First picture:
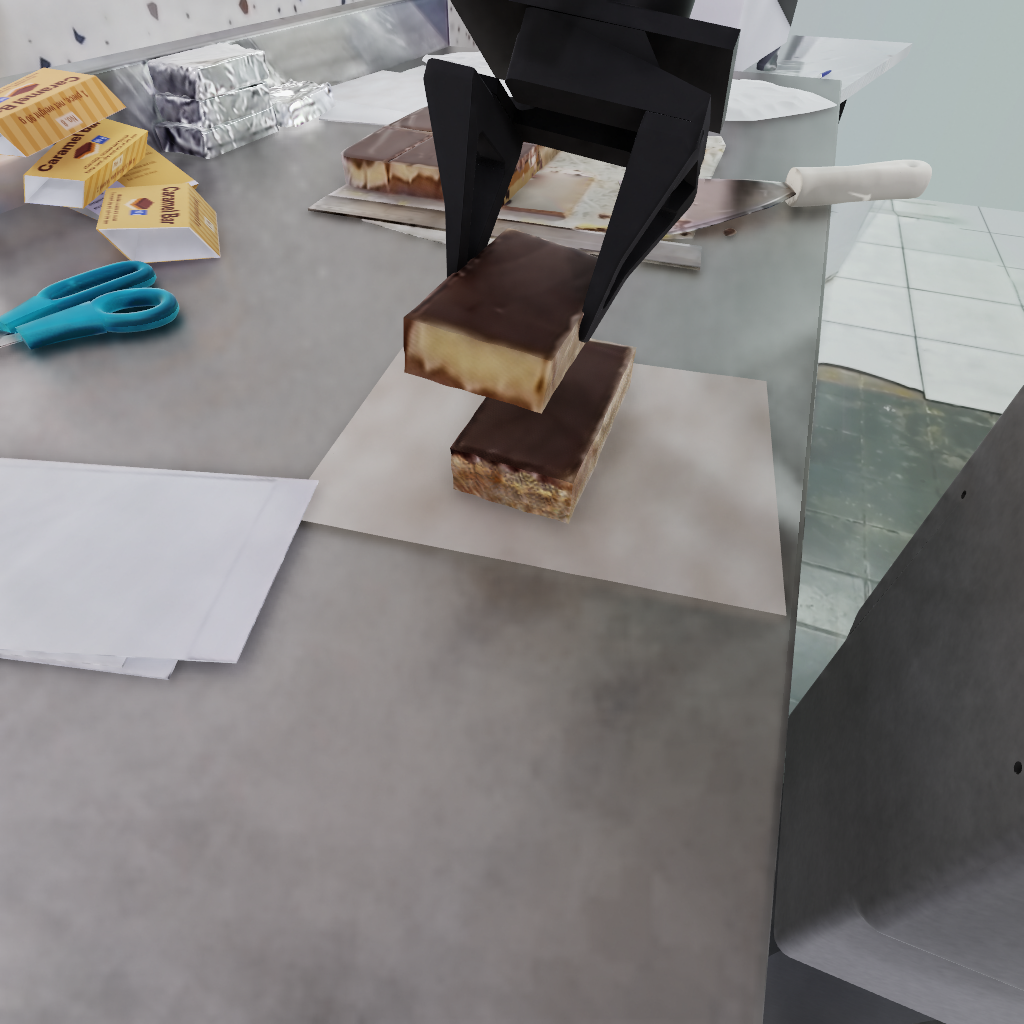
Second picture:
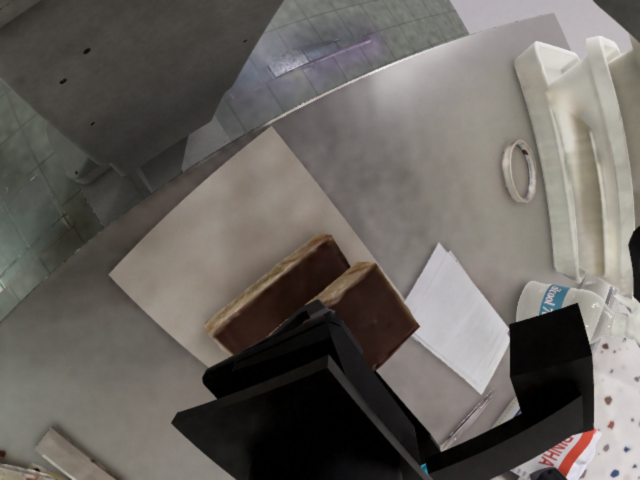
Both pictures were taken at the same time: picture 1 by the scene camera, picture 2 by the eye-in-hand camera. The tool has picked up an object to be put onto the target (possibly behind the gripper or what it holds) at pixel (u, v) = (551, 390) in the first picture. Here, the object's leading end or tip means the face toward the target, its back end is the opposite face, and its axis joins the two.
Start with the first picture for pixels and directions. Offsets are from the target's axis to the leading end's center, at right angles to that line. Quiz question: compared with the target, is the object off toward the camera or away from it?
Away from it
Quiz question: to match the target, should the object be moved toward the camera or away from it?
Toward it
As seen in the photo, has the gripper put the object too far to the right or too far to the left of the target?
It has put it too far to the left.
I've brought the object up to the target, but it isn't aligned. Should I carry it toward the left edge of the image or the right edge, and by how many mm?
The right edge, 17 mm
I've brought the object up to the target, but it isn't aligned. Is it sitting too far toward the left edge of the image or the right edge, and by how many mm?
The left edge, 17 mm
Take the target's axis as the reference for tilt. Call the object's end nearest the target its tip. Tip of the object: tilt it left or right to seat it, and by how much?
Right by 6°
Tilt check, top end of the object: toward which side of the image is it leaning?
Right
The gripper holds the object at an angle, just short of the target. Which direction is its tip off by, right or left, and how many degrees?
Left, 6 degrees
